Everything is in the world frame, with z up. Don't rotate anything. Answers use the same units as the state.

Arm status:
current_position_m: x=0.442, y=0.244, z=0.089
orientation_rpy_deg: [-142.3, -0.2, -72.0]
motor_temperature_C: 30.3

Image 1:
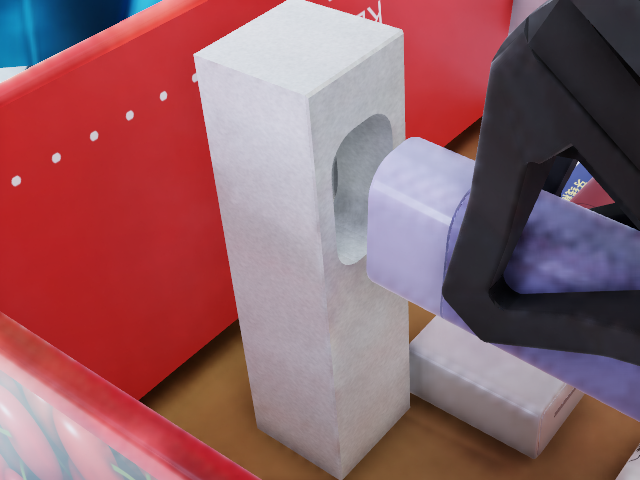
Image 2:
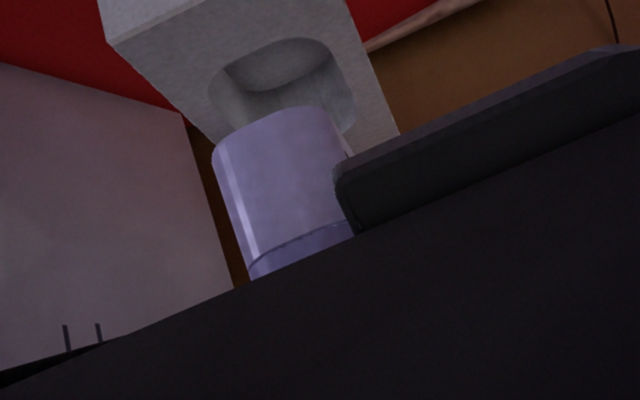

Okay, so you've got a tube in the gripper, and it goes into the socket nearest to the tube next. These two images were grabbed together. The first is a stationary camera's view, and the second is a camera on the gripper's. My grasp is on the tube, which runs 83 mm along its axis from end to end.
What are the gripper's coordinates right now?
x=0.442, y=0.244, z=0.089
